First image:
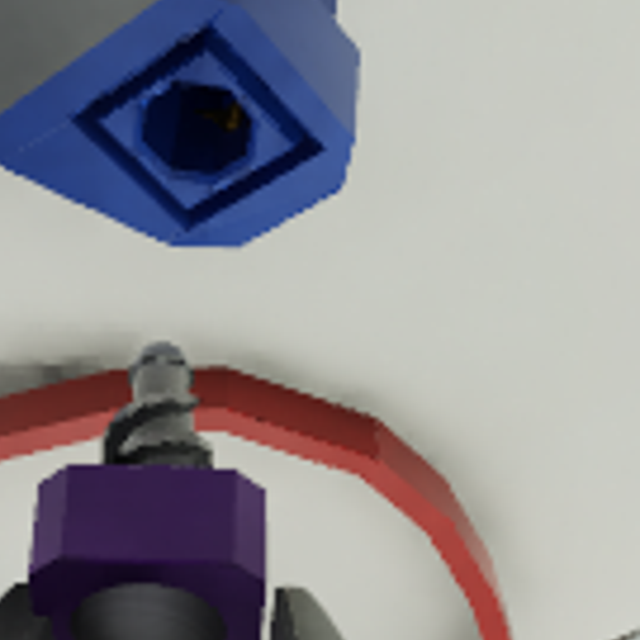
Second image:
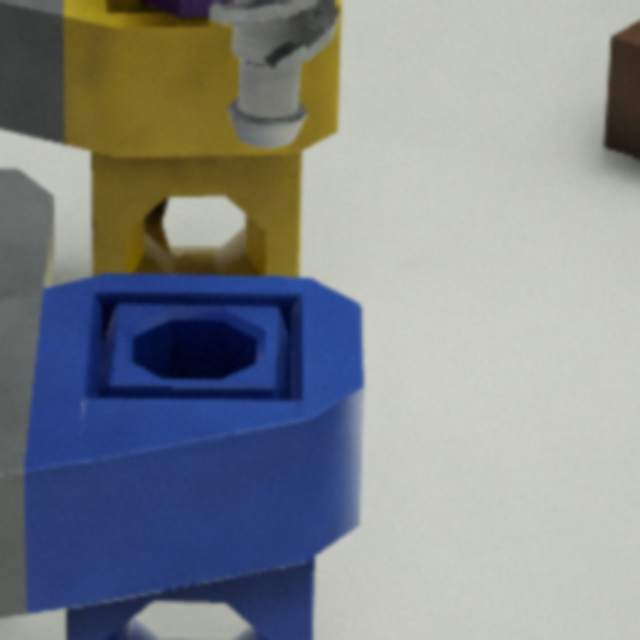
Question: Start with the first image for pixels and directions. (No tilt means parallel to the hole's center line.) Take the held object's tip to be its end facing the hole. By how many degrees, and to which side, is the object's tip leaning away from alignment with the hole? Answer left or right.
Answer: 4 degrees, left

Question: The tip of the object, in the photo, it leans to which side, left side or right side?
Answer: left

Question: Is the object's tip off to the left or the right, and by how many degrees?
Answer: The left, 4°

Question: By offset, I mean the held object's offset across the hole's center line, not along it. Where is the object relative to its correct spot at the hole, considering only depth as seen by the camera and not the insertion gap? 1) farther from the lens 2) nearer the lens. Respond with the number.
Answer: 1

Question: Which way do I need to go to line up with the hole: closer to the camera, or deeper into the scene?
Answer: Closer to the camera.
